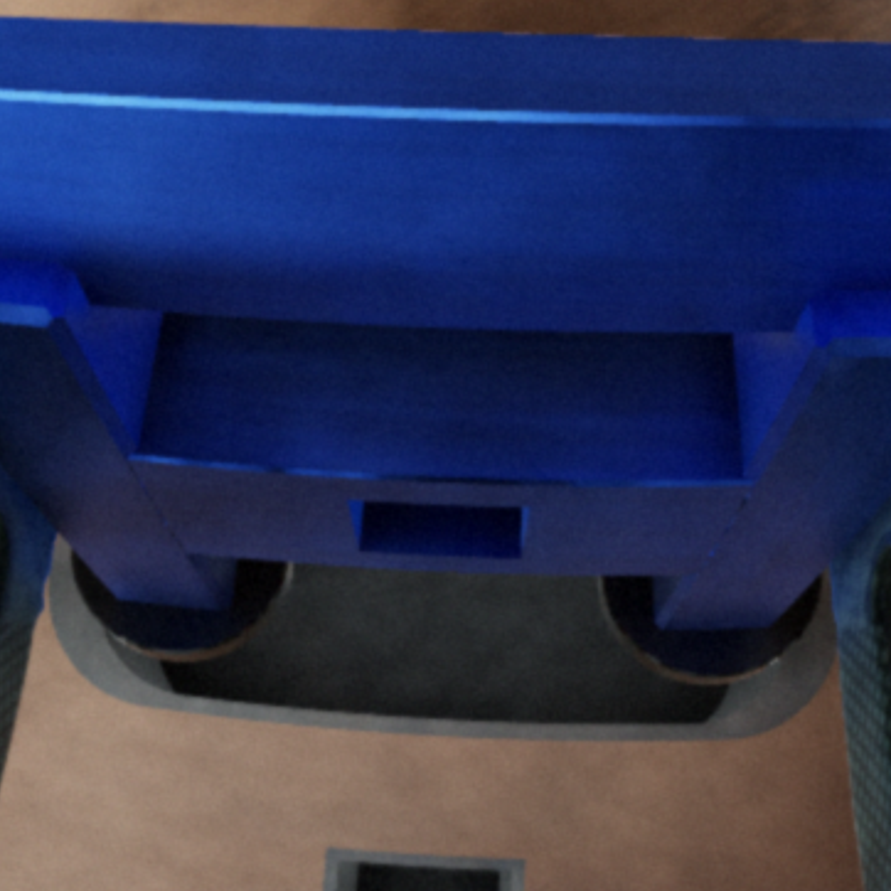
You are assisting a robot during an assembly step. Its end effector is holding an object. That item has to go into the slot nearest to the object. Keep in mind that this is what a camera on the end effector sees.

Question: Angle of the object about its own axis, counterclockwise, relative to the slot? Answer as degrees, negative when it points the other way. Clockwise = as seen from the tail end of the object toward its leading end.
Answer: +1
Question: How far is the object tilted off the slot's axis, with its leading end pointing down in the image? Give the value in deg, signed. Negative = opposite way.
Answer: +4
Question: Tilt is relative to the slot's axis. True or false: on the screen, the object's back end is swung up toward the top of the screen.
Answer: True
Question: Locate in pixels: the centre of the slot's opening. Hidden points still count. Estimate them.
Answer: (442, 608)
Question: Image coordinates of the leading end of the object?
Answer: (444, 578)
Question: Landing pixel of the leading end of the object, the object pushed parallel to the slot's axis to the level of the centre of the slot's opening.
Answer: (445, 603)
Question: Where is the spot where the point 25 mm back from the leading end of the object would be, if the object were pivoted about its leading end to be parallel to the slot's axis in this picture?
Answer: (443, 514)
